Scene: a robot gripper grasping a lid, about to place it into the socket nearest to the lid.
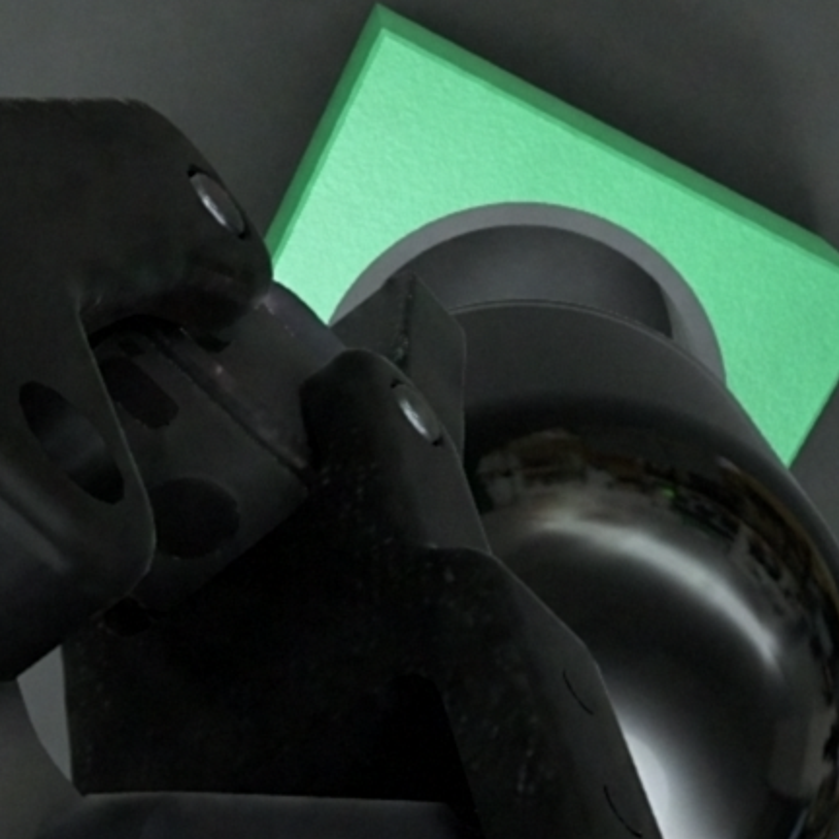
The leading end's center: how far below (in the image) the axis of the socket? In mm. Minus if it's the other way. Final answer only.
-10.6

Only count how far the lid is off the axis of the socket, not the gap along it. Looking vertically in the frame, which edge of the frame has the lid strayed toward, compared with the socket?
The top edge

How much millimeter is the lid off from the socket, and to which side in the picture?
8.0 mm to the left

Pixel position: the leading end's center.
(519, 569)

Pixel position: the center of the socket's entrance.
(519, 414)

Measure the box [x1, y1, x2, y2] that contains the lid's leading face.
[244, 298, 788, 816]

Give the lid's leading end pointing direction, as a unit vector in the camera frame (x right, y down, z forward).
[-0.10, -0.37, 0.93]

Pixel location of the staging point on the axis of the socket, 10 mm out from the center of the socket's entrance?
(525, 433)

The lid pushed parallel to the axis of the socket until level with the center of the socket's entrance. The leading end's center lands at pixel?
(461, 342)

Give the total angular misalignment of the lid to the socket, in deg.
1
